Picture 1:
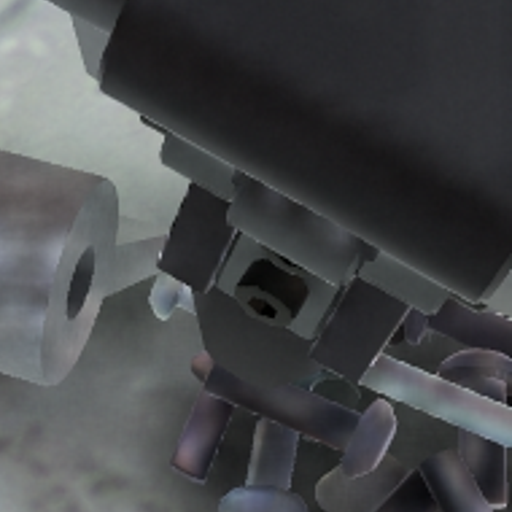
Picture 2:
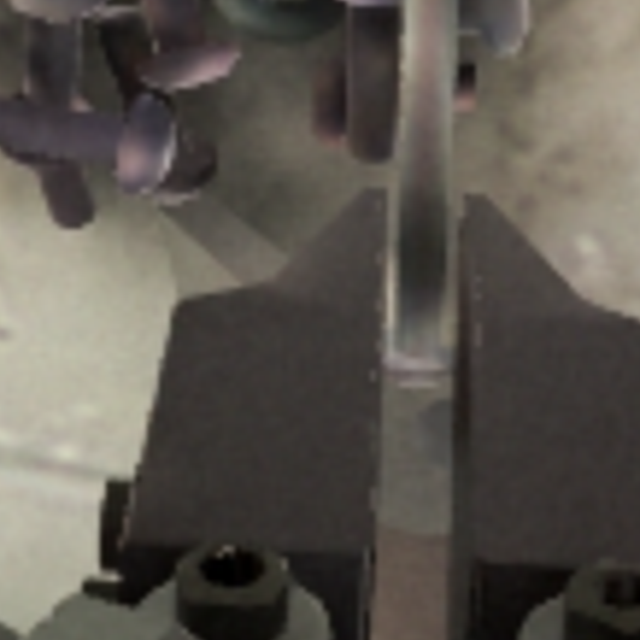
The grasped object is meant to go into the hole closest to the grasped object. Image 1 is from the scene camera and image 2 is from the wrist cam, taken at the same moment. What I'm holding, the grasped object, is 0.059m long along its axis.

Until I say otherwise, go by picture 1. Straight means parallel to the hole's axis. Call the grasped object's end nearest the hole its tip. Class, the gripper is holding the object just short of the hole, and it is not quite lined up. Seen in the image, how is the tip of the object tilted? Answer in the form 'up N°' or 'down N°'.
up 7°

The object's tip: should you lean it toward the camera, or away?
toward

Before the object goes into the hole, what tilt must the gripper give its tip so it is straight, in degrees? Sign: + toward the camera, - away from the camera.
+2°

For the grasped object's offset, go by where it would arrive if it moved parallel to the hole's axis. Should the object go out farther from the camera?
No

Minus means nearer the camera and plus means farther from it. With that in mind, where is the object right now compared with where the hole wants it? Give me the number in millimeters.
+1 mm

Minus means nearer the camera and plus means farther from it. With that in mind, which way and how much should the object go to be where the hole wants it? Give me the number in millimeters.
-1 mm

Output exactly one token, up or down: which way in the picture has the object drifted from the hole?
up

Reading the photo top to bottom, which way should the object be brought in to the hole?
Toward the bottom
